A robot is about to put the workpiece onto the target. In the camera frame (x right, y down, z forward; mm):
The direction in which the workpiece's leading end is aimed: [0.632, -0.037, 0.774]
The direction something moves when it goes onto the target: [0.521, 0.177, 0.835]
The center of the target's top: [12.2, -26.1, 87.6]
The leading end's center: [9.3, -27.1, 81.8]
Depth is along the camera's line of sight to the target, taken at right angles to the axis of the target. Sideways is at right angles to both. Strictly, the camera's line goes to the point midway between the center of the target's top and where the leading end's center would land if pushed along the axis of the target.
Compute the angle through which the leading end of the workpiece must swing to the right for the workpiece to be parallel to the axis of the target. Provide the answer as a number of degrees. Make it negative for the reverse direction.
-13.6
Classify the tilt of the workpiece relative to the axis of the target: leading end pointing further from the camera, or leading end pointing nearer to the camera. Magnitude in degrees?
Further, 4.3 degrees
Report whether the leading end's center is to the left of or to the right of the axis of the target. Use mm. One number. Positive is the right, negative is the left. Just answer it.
0.4
